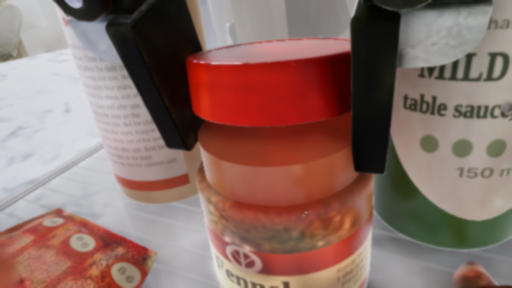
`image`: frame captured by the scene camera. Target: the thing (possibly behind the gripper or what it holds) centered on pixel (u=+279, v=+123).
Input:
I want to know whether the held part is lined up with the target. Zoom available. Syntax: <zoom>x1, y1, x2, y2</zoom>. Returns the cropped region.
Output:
<zoom>170, 0, 440, 270</zoom>
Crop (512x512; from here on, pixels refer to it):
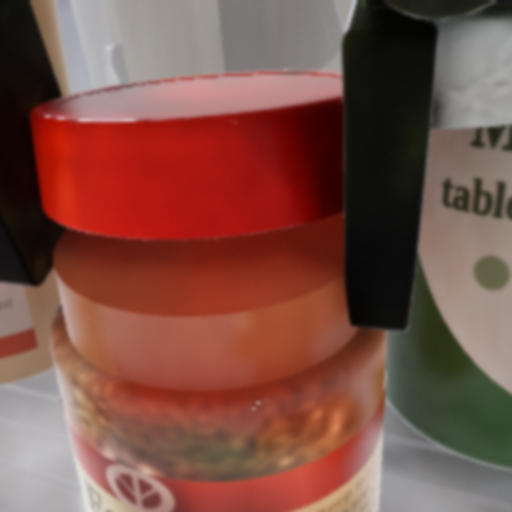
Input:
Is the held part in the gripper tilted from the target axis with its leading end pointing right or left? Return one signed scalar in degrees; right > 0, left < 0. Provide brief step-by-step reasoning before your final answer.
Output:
Leading end at (206, 186)
10 mm back along its center line: (201, 112)
If it were straight, that would be at (200, 114)
The difference has a component of 1.5 px right
At about 7.72 px/mm, that's 1.5 / 7.72 = 0.2 mm
Its tail end leans asin(0.2 / 10) = 1° that way, so its leading end points left
So: -1
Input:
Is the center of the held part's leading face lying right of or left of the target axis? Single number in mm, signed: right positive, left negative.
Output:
0.5
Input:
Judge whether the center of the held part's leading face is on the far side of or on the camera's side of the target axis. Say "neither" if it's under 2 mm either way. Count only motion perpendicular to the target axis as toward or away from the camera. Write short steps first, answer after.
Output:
Leading end at (206, 186), target at (207, 233)
Gap along the axis ≈ 3.1 mm
Pushed straight on, it lands at (208, 208)
Its miss has a component of 25.0 px away from the camera
Scale that way ≈ 3.06 px/mm
Offset = 25.0 / 3.06 = 8.2 mm
So: far side
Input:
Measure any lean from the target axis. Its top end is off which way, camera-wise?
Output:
Away from the camera.
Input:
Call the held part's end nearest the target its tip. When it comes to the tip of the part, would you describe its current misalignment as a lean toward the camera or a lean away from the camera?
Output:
Toward
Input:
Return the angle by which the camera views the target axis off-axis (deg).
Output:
65
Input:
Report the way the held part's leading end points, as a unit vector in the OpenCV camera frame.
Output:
[0.09, 0.93, 0.36]
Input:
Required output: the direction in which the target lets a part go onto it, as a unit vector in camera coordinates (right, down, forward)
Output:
[0.11, 0.88, 0.47]
